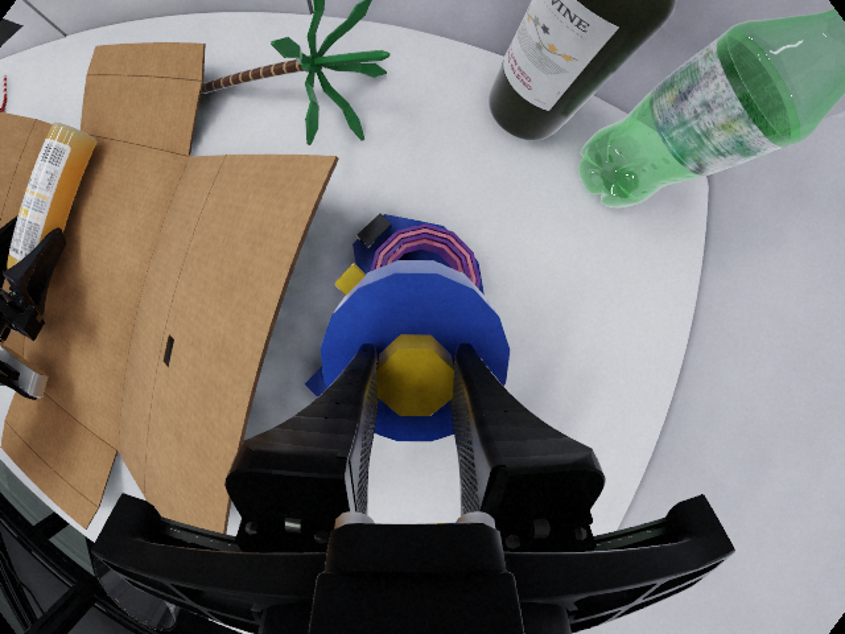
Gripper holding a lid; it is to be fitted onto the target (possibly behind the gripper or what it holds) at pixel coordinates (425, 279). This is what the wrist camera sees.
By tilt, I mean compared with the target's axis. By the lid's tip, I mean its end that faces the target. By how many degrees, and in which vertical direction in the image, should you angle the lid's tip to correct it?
16.6° down

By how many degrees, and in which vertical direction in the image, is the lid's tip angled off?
16.6° up

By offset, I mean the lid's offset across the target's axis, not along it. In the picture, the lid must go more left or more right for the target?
More right

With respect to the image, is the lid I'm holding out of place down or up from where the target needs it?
down

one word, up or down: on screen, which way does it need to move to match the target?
up

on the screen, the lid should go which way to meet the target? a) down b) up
b

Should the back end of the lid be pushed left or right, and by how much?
Right, 3.1°
